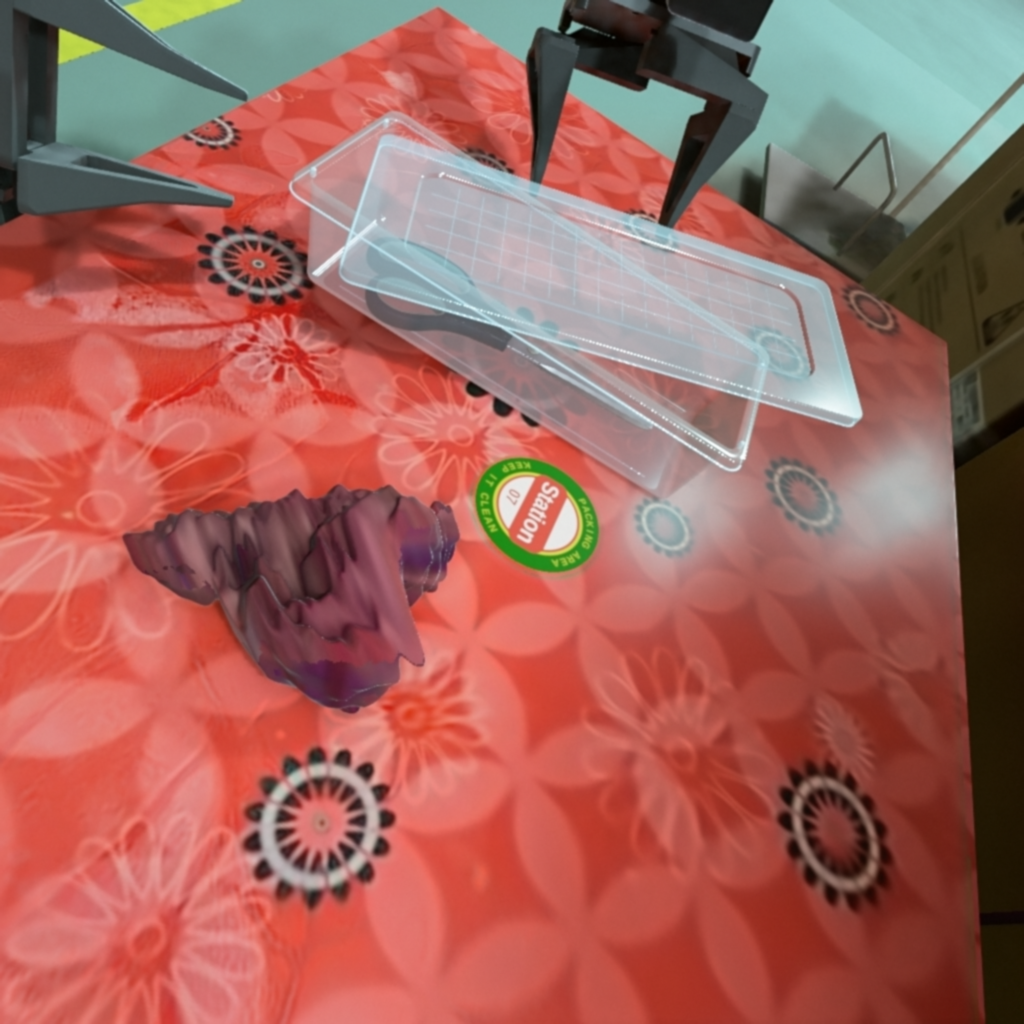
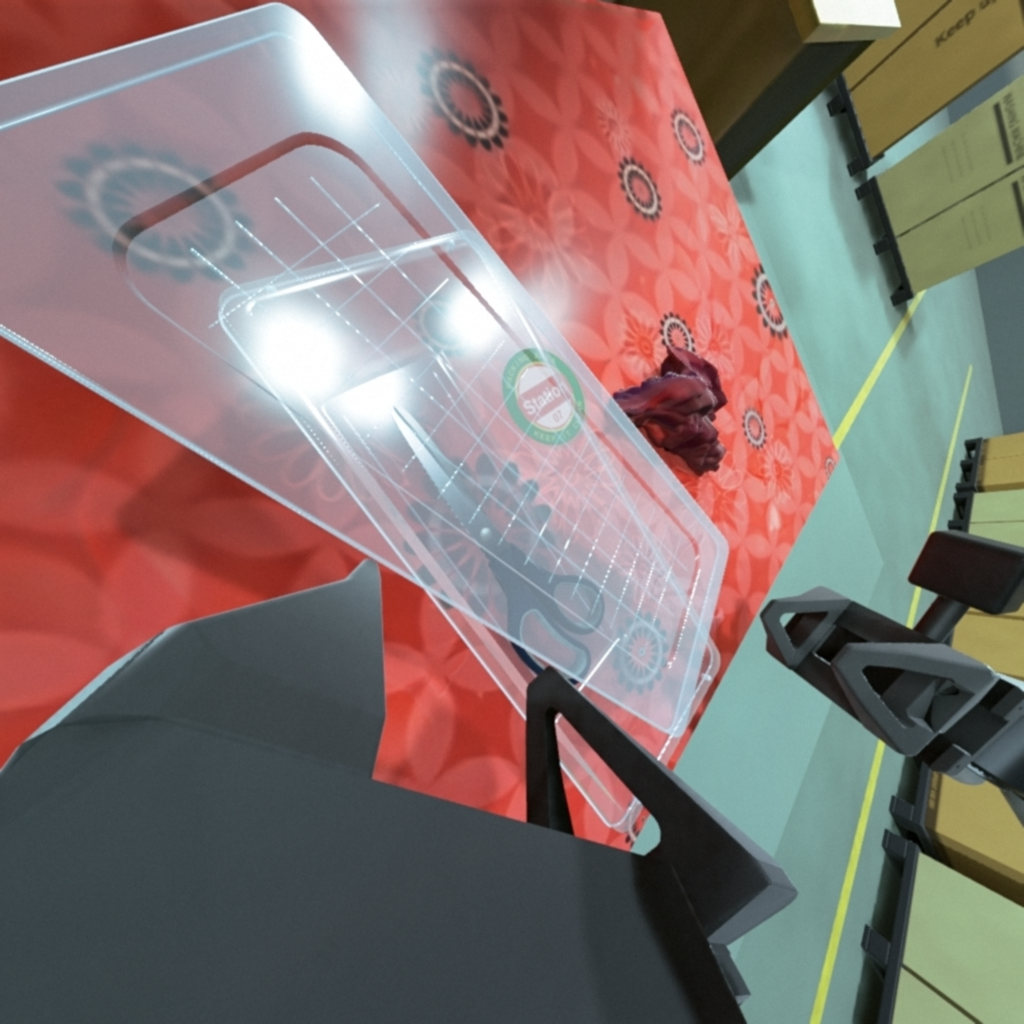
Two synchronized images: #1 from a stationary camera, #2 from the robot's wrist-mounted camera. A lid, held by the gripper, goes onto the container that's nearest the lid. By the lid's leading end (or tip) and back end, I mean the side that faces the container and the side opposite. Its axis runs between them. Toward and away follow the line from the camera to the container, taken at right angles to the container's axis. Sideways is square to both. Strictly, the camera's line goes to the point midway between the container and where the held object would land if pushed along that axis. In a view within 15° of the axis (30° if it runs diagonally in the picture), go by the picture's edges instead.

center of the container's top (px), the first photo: (557, 275)
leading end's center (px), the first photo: (617, 285)
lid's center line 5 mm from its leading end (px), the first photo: (621, 278)
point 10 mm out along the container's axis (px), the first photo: (565, 261)
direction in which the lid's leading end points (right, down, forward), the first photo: [-0.29, 0.49, 0.82]
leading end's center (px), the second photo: (531, 476)
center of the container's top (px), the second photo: (552, 538)
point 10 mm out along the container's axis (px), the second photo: (564, 538)
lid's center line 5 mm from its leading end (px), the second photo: (538, 474)
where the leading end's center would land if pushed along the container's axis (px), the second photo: (514, 482)
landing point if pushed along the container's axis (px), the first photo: (605, 305)
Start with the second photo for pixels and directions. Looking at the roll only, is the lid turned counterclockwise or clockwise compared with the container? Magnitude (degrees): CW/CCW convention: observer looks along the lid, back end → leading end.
counterclockwise, 20°
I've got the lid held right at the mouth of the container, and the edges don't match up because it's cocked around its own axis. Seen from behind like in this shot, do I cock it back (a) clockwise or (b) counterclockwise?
a
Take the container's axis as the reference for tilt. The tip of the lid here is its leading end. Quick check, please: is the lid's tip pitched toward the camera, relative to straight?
Yes
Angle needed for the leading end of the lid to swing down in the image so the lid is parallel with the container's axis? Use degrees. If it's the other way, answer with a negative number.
2
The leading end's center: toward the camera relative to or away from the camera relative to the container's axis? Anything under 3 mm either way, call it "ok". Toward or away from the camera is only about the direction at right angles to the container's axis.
toward
